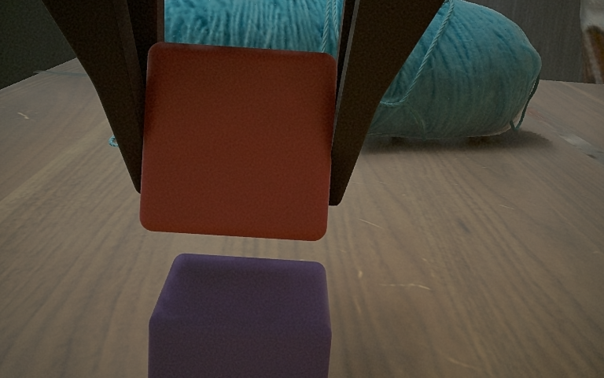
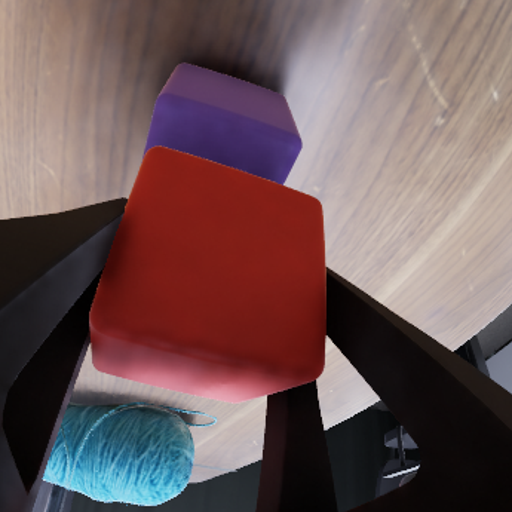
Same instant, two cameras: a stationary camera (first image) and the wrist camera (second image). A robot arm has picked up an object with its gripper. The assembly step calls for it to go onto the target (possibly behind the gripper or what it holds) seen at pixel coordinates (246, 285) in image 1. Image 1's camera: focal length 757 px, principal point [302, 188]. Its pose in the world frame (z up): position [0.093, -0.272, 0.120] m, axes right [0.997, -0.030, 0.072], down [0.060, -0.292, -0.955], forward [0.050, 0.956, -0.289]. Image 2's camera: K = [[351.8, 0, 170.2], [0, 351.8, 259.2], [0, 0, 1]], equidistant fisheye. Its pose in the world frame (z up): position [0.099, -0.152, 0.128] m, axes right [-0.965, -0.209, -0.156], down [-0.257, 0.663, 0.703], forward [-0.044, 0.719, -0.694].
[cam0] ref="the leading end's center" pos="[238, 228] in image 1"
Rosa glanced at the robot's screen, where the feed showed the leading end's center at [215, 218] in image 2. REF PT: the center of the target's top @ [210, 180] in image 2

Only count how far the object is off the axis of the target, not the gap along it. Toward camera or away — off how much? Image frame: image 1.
2 mm away from the camera.

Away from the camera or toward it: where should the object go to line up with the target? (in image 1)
Toward it

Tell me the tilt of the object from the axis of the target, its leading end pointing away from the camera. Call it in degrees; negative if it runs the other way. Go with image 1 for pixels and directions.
-14

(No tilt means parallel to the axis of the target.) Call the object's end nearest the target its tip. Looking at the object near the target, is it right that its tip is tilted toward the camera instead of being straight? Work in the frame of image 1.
Yes
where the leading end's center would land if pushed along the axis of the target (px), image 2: [218, 189]
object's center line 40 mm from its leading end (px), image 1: [247, 64]
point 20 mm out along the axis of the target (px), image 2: [205, 224]
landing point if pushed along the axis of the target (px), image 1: [235, 280]
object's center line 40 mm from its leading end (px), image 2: [187, 371]
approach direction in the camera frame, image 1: [-0.07, 0.95, 0.29]
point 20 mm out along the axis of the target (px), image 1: [250, 208]
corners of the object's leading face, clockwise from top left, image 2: [151, 138], [324, 196], [255, 273], [131, 237]
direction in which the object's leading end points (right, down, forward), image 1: [-0.06, 1.00, 0.05]
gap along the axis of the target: 14 mm

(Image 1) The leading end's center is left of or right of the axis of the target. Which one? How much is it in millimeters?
left, 3 mm

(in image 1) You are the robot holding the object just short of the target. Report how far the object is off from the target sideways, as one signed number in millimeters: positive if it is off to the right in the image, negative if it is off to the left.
-3 mm
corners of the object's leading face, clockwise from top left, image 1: [138, 231], [168, 215], [318, 225], [324, 243]

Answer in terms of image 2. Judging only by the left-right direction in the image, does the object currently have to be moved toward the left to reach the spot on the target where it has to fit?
Yes
